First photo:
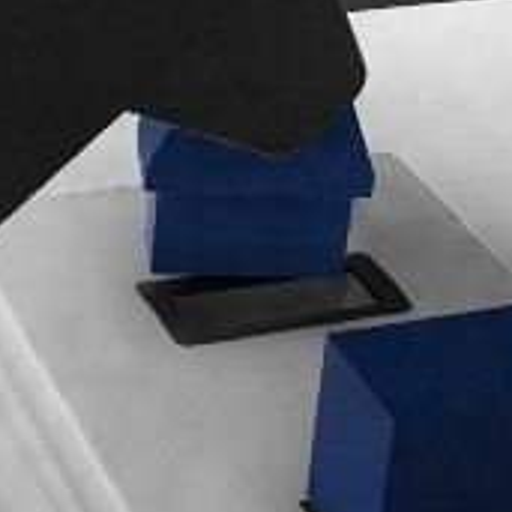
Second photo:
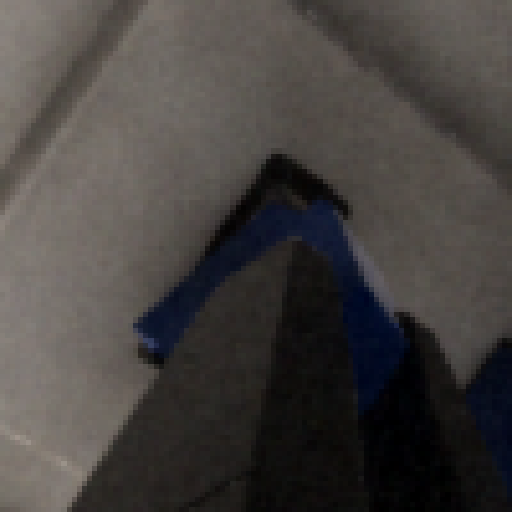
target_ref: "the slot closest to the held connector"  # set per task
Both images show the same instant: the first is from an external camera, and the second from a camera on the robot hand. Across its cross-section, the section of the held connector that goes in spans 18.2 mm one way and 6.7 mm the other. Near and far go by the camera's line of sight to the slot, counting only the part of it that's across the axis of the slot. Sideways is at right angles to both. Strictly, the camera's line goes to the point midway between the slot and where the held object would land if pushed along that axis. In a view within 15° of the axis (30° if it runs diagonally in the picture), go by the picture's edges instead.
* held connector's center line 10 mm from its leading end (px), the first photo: x=253, y=164
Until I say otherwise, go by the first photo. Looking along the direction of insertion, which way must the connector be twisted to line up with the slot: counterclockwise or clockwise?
counterclockwise
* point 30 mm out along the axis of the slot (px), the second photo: x=402, y=367
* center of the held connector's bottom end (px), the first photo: x=242, y=258
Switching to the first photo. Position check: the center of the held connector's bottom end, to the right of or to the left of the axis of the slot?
left
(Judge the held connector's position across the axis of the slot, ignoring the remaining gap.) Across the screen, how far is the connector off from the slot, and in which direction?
3.6 mm to the left
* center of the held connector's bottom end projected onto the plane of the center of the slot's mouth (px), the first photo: x=240, y=282
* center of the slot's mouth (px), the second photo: x=248, y=279
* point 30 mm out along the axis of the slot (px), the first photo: x=308, y=4
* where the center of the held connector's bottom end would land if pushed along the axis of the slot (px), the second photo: x=210, y=281
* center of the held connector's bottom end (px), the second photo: x=221, y=287
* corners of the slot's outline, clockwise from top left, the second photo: x=276, y=177, x=329, y=218, x=220, y=378, x=165, y=342
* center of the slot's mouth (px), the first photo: x=276, y=297
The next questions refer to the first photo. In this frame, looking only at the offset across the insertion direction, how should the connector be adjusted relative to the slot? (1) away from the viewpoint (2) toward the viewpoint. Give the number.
2
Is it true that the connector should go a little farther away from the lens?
No
